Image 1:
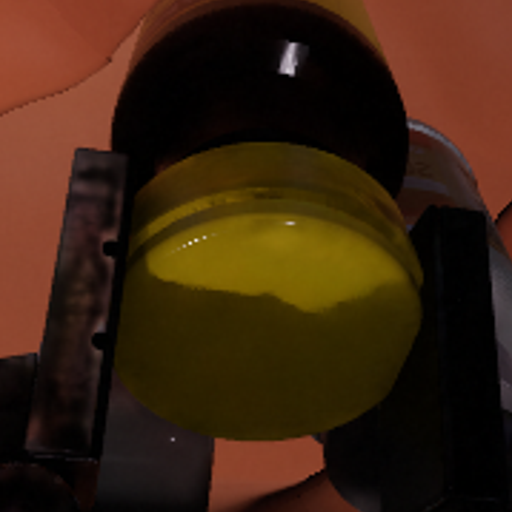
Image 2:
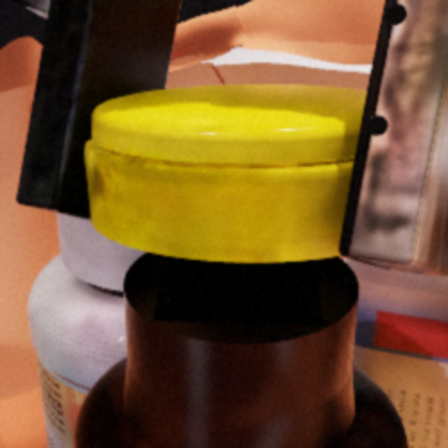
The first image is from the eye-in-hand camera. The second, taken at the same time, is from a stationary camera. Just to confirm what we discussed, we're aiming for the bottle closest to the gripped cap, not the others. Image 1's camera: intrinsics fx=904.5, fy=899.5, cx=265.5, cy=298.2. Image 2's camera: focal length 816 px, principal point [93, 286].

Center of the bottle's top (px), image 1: [262, 231]
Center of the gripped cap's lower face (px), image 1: [260, 269]
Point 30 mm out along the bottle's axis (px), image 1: [266, 358]
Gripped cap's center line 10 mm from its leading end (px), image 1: [264, 321]
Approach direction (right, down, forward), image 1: [-0.02, -0.55, 0.84]
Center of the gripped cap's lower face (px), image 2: [243, 213]
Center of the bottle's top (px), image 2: [238, 280]
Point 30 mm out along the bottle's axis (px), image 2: [242, 59]
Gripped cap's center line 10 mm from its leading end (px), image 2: [245, 136]
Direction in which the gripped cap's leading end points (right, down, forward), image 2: [0.04, 0.94, 0.35]
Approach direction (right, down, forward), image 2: [0.07, 0.87, 0.49]
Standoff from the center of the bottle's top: 9.9 mm
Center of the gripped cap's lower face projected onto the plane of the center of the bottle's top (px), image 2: [241, 279]
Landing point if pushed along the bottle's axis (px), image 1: [259, 233]
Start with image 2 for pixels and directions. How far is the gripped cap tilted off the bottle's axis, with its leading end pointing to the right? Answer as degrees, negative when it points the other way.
0
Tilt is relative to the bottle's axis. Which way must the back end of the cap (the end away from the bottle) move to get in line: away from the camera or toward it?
Toward it
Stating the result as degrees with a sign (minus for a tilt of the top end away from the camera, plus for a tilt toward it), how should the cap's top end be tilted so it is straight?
+9°
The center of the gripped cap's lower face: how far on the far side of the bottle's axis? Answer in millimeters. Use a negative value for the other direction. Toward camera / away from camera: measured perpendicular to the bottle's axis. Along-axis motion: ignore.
0.2
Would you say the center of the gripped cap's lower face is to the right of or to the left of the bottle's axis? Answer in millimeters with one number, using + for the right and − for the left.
0.5
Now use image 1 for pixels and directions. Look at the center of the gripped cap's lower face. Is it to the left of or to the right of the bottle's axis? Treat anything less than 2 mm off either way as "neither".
neither
